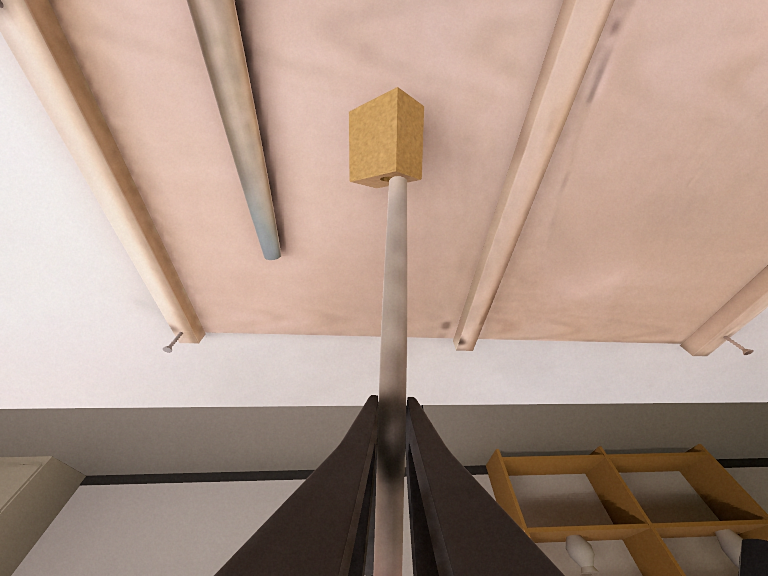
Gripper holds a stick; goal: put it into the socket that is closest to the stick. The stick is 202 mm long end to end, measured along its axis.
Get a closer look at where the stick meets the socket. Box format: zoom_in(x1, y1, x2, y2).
zoom_in(340, 150, 450, 260)
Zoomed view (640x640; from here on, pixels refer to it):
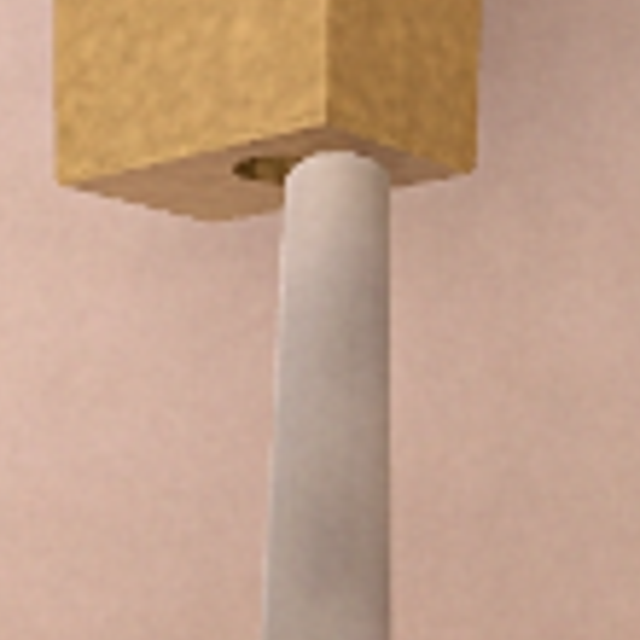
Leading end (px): (338, 182)
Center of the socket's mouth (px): (291, 170)
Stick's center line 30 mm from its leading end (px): (328, 562)
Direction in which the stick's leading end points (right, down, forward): [0.03, -0.99, 0.16]
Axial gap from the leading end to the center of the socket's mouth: 3.0 mm
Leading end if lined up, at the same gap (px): (290, 208)
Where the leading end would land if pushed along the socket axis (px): (339, 141)
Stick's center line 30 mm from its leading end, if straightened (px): (330, 581)
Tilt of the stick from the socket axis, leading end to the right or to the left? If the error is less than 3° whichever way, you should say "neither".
neither
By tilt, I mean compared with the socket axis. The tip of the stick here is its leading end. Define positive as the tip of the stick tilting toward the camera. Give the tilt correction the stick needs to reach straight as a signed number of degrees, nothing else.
18.3
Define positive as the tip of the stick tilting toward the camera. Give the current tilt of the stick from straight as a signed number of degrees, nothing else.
-18.3
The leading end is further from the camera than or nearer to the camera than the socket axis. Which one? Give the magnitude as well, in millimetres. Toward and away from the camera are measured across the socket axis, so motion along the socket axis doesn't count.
Nearer, 8.6 mm
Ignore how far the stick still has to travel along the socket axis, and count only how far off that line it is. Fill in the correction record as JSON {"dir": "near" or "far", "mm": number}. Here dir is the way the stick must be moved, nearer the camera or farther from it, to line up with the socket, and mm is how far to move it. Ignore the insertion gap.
{"dir": "far", "mm": 8.6}
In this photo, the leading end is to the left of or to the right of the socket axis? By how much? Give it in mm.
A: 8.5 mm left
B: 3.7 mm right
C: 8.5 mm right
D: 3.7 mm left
B
